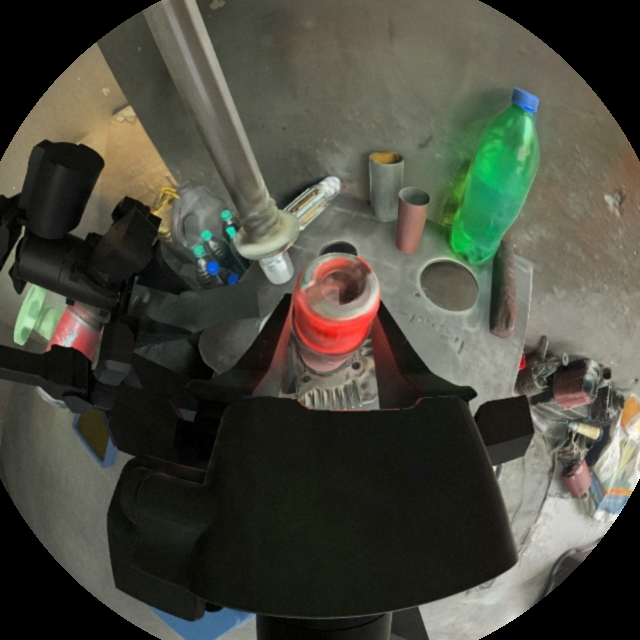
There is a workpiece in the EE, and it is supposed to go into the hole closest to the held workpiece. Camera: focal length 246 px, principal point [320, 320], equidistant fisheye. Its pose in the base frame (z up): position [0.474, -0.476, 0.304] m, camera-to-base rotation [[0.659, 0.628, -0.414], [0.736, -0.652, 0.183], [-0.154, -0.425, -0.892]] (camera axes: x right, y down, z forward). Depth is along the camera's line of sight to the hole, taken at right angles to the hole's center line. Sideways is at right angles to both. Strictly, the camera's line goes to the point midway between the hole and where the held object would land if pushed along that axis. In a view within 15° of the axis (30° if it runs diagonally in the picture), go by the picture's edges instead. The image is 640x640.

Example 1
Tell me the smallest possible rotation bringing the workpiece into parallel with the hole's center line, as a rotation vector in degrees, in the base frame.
[2, -14, 0]
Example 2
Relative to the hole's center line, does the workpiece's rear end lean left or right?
Right
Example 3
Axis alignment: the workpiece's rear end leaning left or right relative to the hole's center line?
Right
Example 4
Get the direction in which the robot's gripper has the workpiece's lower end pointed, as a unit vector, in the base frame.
[-0.24, -0.04, -0.97]
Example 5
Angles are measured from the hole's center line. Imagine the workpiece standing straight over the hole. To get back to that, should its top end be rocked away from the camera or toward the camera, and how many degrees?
Away from the camera, 12 degrees.
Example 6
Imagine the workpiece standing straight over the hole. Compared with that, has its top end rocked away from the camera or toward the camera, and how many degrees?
Toward the camera, 12 degrees.
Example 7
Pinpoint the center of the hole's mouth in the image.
[325, 350]
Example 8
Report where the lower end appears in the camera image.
[323, 347]
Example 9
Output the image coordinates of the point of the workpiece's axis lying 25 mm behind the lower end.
[325, 342]
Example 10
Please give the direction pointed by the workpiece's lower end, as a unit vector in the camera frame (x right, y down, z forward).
[-0.03, 0.29, 0.96]
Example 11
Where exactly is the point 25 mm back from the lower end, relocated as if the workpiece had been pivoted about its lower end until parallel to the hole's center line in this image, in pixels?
[319, 337]
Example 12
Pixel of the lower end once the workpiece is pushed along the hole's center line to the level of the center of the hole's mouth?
[325, 351]
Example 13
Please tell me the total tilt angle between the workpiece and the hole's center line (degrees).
14
